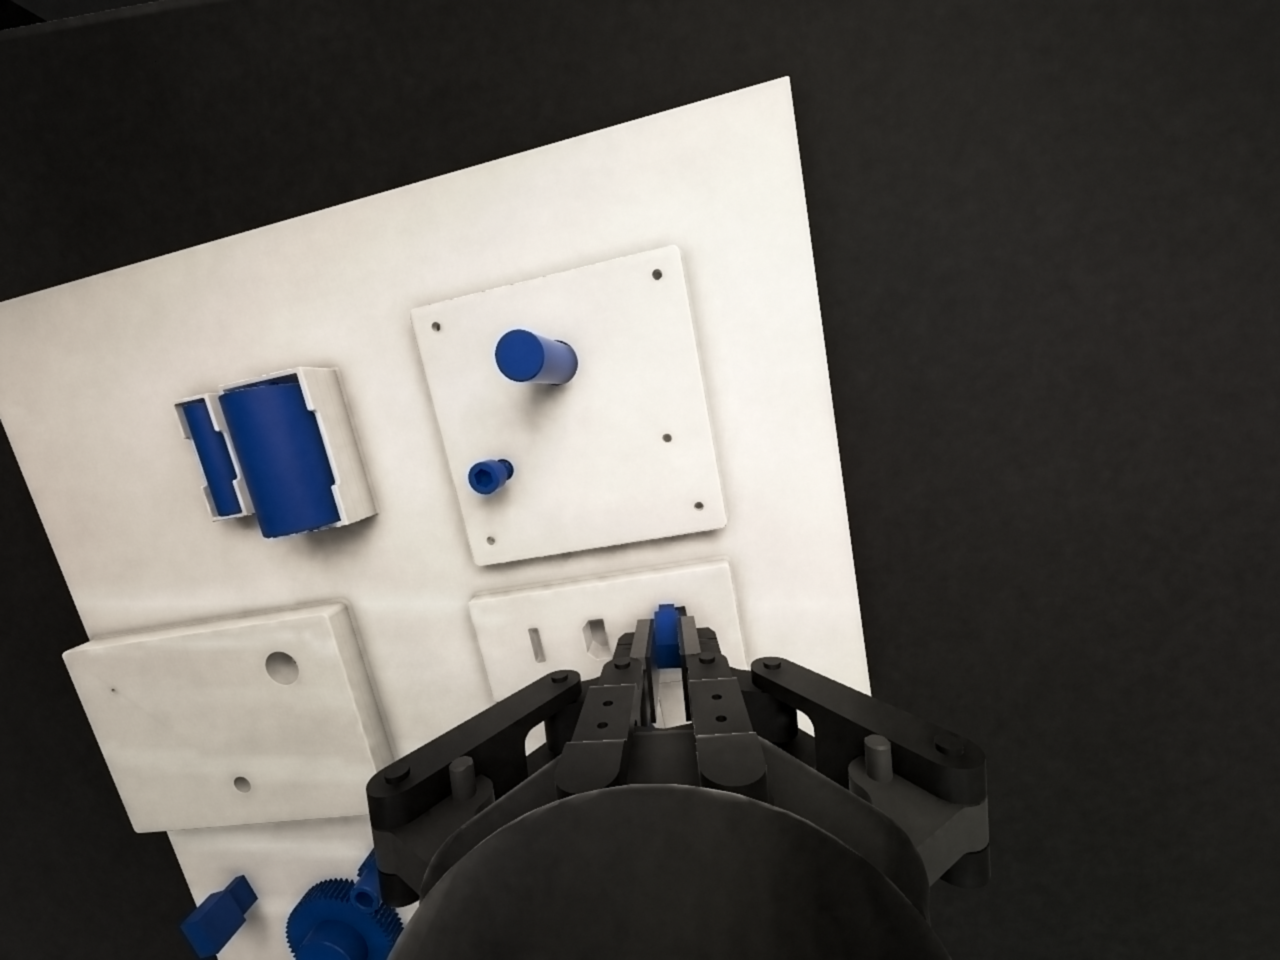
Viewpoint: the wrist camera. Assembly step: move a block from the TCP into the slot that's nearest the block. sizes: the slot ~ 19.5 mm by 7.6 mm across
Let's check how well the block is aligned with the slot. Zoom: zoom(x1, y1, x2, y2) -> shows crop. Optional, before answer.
zoom(610, 570, 720, 680)
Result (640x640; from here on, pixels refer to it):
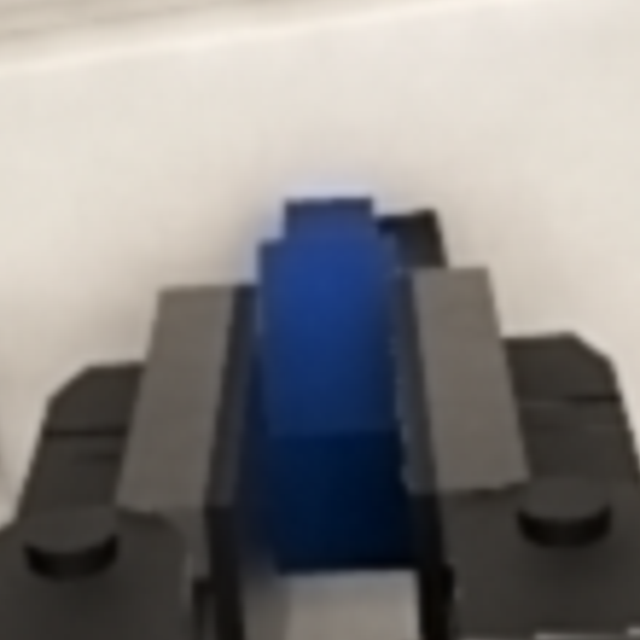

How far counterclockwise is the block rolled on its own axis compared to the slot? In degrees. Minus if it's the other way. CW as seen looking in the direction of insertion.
-7

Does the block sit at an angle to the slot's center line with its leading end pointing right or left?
Left

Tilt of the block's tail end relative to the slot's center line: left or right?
Right

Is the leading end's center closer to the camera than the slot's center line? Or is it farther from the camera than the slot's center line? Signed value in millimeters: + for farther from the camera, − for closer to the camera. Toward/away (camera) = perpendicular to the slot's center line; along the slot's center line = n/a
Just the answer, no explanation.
-2.2

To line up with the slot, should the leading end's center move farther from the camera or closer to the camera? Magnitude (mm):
Farther, 2.2 mm

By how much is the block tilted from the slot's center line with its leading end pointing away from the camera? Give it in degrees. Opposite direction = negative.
1

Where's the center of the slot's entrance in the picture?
(409, 341)

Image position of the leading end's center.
(336, 316)

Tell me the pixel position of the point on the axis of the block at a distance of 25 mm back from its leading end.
(338, 495)

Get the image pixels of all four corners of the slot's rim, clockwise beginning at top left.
(333, 223), (436, 210), (484, 457), (382, 469)

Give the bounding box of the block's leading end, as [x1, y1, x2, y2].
[283, 196, 388, 434]

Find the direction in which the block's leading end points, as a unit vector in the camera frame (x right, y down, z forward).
[0.05, -0.16, 0.99]

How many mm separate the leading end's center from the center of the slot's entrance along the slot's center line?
2.0 mm

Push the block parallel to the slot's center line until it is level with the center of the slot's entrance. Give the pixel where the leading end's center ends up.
(337, 303)

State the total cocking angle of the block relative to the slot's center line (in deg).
4°

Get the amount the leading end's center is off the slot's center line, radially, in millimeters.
5.9 mm
